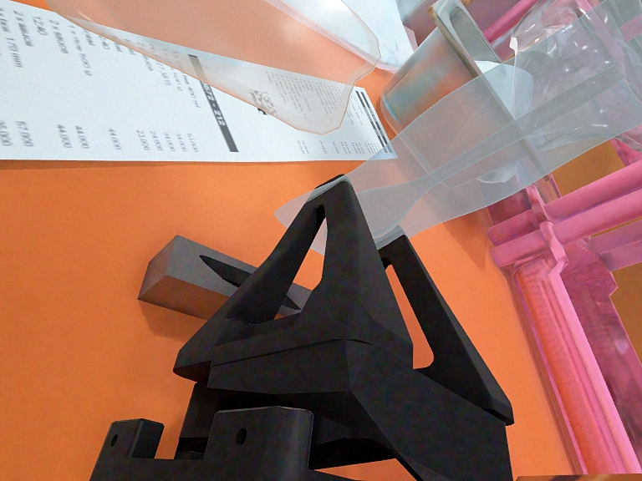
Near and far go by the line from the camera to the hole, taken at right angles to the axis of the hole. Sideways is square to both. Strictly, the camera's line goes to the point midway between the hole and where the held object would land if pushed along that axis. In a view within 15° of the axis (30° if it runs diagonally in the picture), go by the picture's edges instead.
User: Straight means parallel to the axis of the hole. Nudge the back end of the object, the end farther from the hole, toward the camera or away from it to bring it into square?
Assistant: Toward the camera

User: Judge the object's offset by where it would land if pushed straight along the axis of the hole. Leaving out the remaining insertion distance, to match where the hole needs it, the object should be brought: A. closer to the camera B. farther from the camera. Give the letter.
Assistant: A

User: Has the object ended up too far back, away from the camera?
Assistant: Yes
